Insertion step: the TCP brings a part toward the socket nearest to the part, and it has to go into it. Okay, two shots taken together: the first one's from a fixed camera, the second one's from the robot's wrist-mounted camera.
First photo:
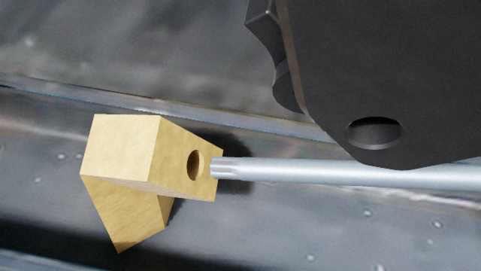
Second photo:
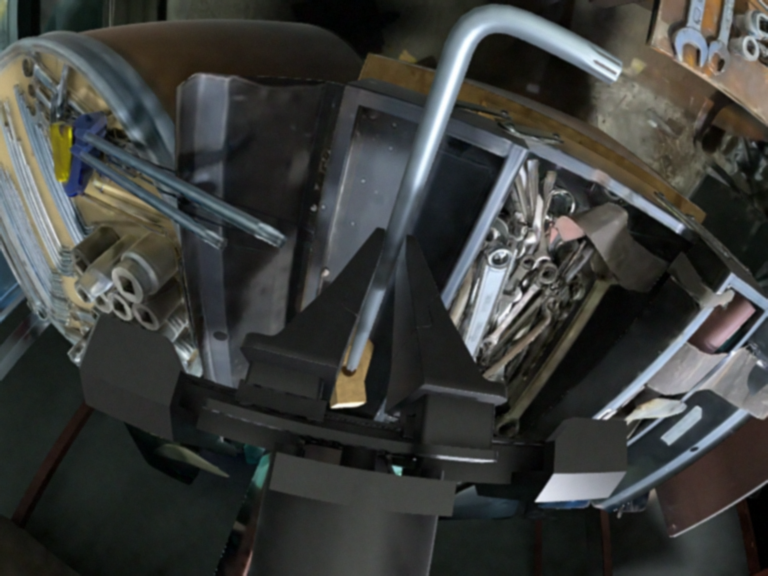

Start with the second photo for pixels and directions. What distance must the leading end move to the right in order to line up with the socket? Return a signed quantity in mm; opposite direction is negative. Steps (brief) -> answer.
Leading end at (351, 366), socket at (348, 369)
Gap along the axis ≈ 7.2 mm
Pushed straight in, it lands at (349, 368)
Its miss has a component of 0.3 px to the right
Scale that way ≈ 1.29 px/mm
Offset = 0.3 / 1.29 = 0.2 mm
Final answer: -0.2
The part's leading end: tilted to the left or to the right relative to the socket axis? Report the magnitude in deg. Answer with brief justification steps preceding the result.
Leading end at (351, 366)
50 mm back along its center line: (362, 334)
If it were straight, that would be at (369, 349)
The difference has a component of 7.6 px to the left
At about 1.58 px/mm, that's 7.6 / 1.58 = 4.8 mm
Its back end leans asin(4.8 / 50) = 6° that way, so its leading end points to the right
Final answer: right, 6°
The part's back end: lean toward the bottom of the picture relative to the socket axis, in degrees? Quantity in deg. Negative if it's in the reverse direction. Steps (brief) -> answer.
Leading end at (351, 366)
50 mm back along its center line: (362, 334)
If it were straight, that would be at (369, 349)
The difference has a component of 14.4 px toward the top of the picture
At about 1.56 px/mm, that's 14.4 / 1.56 = 9.2 mm
Its back end leans asin(9.2 / 50) = 11° that way, so its leading end points toward the bottom of the picture
Final answer: -11
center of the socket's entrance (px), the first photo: (195, 165)
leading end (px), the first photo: (212, 167)
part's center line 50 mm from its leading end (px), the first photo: (351, 173)
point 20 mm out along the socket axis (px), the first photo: (242, 169)
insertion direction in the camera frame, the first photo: [-0.89, -0.04, 0.46]
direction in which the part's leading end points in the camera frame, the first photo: [-0.96, -0.02, 0.27]
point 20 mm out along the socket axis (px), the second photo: (355, 363)
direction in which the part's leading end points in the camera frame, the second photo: [-0.21, 0.58, 0.79]
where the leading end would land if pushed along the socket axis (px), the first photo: (196, 166)
